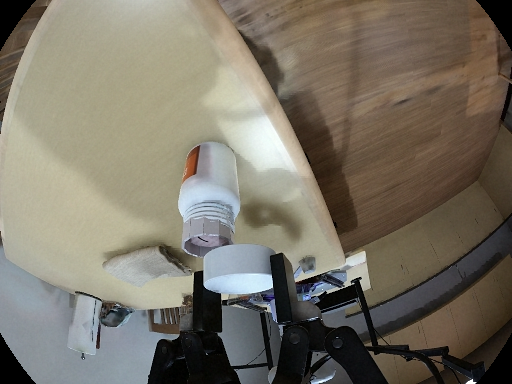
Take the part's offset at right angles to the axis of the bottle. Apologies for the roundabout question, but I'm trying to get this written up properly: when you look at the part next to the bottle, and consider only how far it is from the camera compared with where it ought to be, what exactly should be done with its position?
Move it farther from the camera
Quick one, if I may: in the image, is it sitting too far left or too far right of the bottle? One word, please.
right
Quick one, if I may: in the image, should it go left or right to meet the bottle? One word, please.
left
